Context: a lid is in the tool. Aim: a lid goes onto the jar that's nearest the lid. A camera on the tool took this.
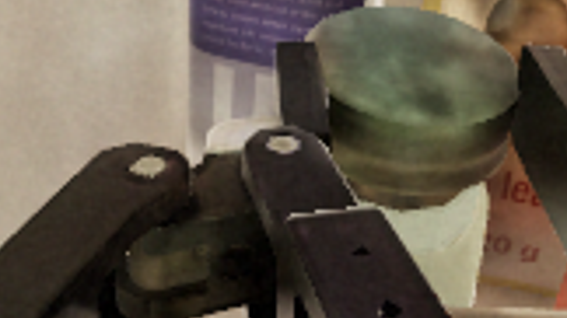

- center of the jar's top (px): (394, 146)
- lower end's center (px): (398, 122)
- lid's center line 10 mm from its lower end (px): (405, 82)
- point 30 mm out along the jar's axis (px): (411, 38)
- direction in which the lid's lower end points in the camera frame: [-0.07, 0.90, 0.42]
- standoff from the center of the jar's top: 12.0 mm
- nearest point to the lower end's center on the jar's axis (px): (401, 105)
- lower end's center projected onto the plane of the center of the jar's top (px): (391, 164)

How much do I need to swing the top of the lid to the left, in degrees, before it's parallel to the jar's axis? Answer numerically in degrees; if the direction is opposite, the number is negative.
+1

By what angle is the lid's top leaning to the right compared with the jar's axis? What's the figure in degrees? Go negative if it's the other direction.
+1

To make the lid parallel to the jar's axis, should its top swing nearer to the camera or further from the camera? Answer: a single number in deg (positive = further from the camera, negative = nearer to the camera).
-8

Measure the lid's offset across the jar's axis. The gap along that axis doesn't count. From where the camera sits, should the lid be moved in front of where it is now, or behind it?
behind

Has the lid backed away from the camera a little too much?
No
